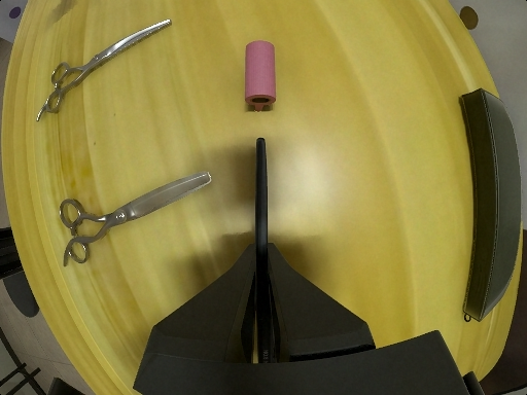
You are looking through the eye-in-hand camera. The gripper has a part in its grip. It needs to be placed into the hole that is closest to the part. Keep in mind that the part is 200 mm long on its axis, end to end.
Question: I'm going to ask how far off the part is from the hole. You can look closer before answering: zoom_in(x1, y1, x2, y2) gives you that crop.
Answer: zoom_in(170, 20, 320, 170)
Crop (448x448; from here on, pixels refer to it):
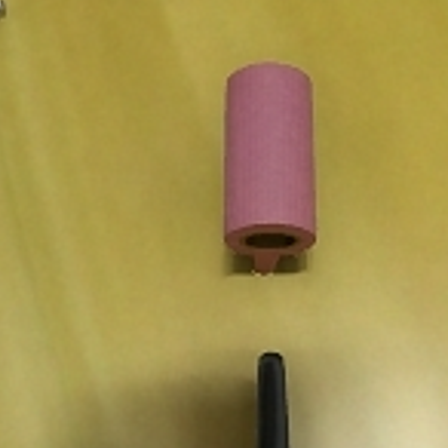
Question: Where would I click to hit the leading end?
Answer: (271, 351)
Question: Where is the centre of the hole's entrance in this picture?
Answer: (270, 241)
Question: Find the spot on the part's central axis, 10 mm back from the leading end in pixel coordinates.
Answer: (271, 408)
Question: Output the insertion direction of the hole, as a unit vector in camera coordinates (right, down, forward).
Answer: [-0.01, -1.00, -0.05]
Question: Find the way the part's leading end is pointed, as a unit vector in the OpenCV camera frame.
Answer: [0.00, -1.00, -0.04]
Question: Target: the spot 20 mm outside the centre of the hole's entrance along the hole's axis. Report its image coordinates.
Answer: (271, 339)
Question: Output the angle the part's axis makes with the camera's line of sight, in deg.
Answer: 77
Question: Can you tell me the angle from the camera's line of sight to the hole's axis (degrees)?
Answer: 68
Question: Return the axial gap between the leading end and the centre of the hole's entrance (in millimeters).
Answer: 24
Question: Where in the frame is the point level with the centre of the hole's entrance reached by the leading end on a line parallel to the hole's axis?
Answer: (269, 225)
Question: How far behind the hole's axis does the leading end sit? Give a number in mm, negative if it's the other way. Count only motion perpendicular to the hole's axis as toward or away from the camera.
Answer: -8
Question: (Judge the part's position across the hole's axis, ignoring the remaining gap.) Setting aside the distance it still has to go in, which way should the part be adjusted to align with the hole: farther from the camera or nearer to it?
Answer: Farther
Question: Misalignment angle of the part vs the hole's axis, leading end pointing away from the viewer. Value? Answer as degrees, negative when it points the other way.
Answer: 1
